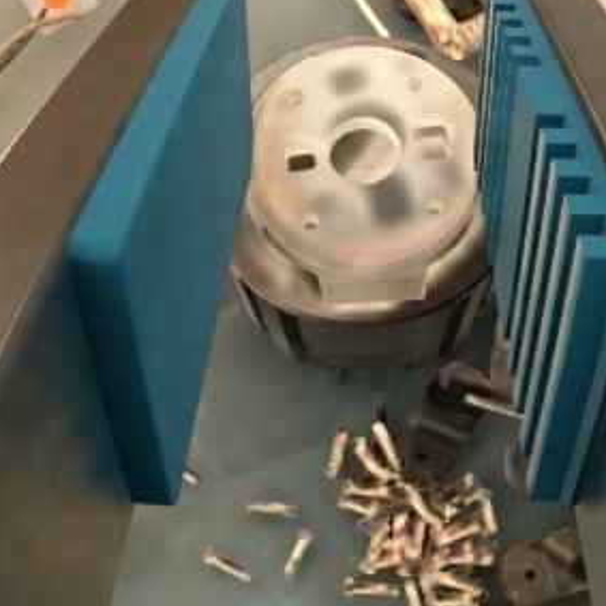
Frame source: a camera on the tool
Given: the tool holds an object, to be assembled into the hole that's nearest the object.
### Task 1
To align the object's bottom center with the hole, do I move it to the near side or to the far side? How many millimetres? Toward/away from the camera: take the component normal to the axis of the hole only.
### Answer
17 mm to the far side
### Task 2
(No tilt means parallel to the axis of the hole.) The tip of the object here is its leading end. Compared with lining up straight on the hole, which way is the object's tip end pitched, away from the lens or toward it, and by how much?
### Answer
Away from the lens, 4.1°
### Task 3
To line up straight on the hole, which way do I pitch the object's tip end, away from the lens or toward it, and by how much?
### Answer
Toward the lens, 4.1°
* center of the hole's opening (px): [363, 167]
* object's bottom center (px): [363, 160]
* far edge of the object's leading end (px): [362, 57]
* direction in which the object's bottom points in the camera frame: [0.03, 0.32, 0.95]
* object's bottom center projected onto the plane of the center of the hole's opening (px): [365, 272]
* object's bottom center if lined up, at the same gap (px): [361, 30]
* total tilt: 4.1 deg
